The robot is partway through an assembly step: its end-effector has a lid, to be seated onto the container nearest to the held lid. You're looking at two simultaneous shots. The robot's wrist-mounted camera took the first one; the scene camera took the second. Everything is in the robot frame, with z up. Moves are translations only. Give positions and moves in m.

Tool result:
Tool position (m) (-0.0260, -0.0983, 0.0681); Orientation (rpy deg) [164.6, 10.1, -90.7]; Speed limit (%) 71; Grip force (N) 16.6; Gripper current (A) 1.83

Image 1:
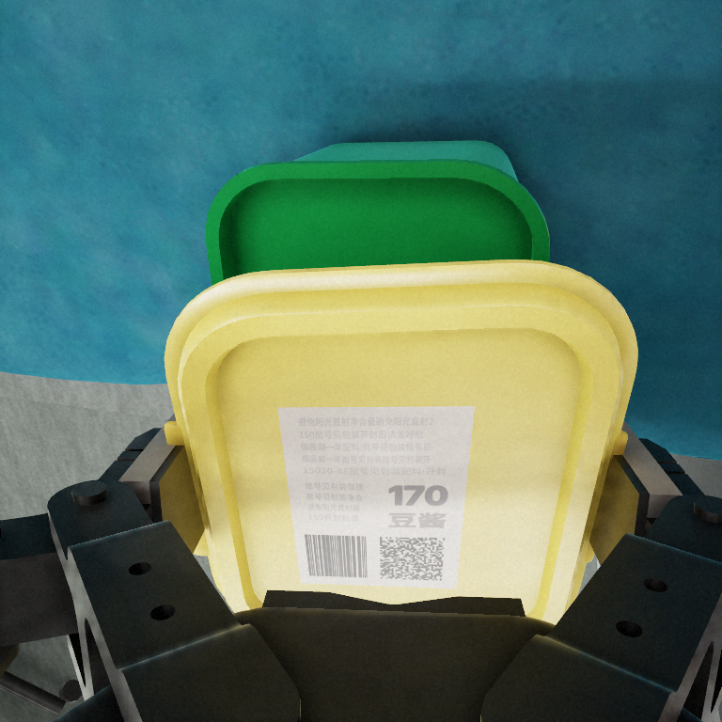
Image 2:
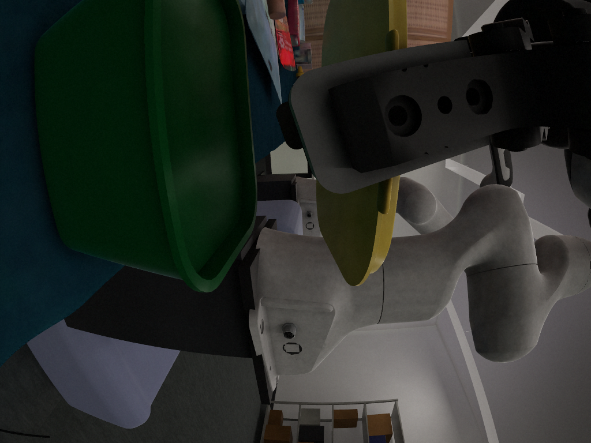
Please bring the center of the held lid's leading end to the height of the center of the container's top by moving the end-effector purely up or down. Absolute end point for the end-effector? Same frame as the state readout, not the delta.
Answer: (-0.0260, -0.0983, 0.0337)

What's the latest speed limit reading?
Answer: 71%

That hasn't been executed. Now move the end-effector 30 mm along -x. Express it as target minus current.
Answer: (-0.0300, 0.0000, 0.0000)
